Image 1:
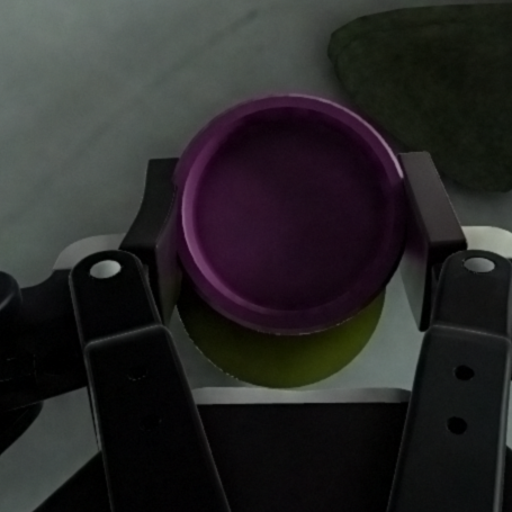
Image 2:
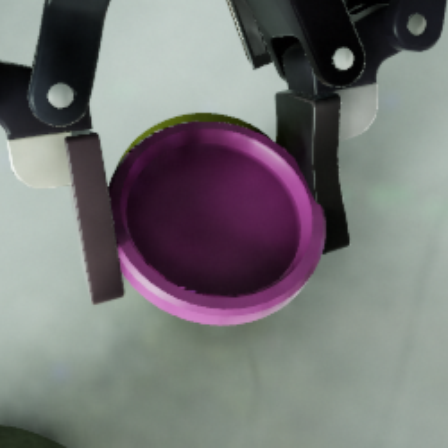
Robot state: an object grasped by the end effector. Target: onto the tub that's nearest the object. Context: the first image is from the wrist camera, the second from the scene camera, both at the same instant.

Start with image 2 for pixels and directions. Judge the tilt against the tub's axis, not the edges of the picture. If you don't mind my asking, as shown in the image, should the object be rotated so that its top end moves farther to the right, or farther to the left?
Its top end should move 9° farther to the left.

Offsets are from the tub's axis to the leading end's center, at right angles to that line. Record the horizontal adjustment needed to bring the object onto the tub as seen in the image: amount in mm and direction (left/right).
2.0 mm left

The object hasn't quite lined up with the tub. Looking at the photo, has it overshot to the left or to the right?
It has overshot to the right.

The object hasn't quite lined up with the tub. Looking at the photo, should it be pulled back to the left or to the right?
It should be pulled back to the left.

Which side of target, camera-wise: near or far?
Near.

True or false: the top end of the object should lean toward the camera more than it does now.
True
